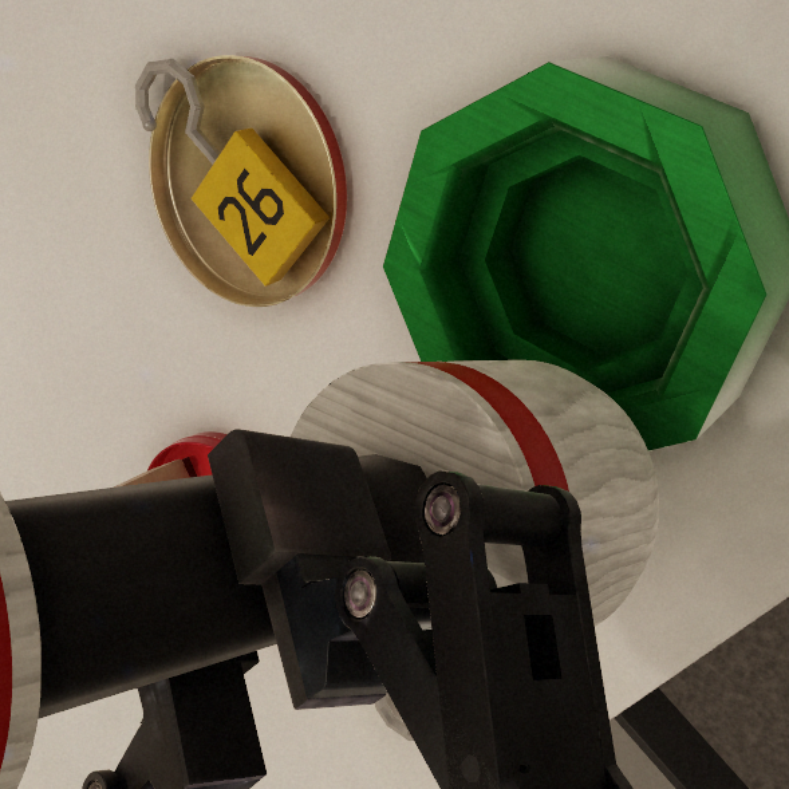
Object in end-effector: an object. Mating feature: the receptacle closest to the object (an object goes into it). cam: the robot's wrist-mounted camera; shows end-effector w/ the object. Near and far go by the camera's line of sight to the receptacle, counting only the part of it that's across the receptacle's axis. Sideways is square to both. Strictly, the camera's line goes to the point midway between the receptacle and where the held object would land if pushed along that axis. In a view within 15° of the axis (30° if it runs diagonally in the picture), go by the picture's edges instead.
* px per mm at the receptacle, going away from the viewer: 4.5
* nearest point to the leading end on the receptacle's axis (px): (514, 296)
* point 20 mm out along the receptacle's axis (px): (503, 301)
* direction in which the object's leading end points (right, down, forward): [0.63, -0.01, 0.78]
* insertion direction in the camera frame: [0.56, -0.27, 0.78]
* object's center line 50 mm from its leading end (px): (373, 531)
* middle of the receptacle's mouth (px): (552, 278)
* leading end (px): (542, 495)
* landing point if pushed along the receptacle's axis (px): (576, 466)
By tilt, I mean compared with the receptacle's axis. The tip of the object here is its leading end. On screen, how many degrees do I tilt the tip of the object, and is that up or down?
15°, up
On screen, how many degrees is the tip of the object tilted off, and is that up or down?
15°, down
